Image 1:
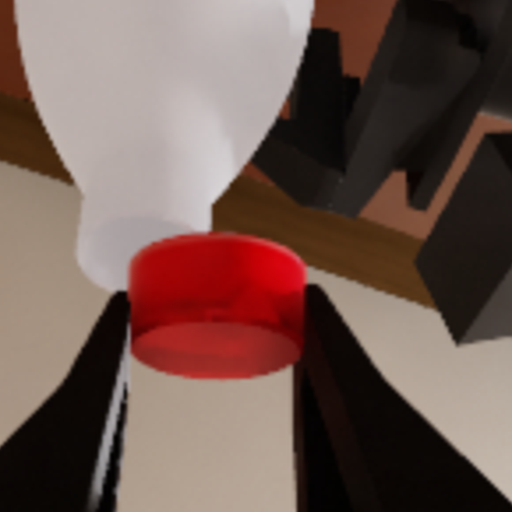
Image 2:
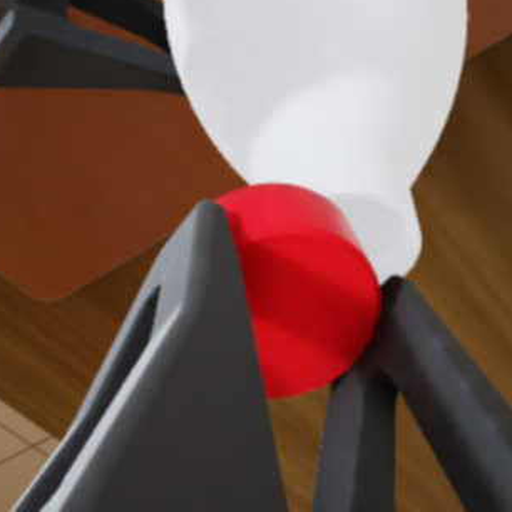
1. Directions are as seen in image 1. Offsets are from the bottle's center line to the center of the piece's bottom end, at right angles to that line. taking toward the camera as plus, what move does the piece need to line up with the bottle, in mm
-6 mm

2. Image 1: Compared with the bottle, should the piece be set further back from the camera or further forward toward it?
Further back

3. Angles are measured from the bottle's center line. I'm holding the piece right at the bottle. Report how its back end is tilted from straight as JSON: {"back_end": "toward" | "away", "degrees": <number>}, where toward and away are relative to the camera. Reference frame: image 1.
{"back_end": "away", "degrees": 15}

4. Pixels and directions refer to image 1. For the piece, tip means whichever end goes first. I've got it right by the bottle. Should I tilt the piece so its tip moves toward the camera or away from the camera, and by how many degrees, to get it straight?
Tip away from the camera, 15°

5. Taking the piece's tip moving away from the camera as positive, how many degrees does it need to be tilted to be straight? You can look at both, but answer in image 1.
15°

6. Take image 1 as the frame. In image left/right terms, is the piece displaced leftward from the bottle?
No

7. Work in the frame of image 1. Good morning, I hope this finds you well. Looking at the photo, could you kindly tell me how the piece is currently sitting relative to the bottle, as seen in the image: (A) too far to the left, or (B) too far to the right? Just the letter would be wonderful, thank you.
B

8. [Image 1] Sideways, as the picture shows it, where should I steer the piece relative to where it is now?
Further left
